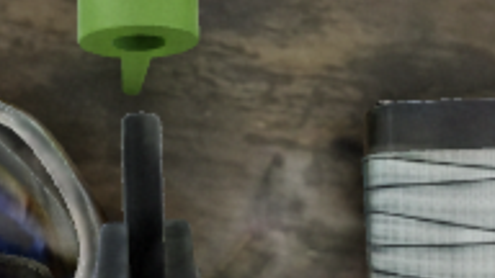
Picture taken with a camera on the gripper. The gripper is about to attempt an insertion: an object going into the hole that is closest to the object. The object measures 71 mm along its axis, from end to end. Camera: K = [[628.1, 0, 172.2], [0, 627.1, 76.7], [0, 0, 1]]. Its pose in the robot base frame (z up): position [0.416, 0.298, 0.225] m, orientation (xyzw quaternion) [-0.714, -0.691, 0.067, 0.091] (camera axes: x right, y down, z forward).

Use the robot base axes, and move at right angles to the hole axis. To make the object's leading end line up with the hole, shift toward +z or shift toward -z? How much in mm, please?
Hard to tell from this view: probably between 2.0 mm -z and 8.0 mm +z. A closer look or another angle would help.

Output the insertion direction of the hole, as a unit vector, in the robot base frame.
[-1.00, 0.00, 0.00]

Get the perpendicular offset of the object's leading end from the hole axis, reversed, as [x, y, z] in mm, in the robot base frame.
[0.0, 0.0, 2.7]

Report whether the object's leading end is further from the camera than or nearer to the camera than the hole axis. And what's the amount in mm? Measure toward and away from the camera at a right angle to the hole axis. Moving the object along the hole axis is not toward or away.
Unclear from this view: probably between 2.0 mm nearer and 8.0 mm further. I'd look again from closer, or from another side.

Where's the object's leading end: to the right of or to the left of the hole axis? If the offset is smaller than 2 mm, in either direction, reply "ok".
ok

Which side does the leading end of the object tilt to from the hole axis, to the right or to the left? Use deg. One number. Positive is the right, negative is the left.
0

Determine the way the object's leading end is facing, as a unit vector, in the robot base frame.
[-1.00, 0.00, -0.04]

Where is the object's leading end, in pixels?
[140, 115]

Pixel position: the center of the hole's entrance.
[139, 43]

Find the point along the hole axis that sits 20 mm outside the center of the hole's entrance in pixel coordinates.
[141, 119]

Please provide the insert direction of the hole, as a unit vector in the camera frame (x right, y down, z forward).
[-0.04, -0.97, 0.22]

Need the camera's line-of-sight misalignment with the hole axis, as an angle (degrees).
74 deg

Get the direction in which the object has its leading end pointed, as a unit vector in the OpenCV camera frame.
[-0.04, -0.97, 0.26]

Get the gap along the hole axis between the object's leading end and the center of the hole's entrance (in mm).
18.6 mm

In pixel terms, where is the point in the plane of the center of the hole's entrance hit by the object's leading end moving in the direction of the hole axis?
[139, 46]

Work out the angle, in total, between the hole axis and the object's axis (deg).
2 deg
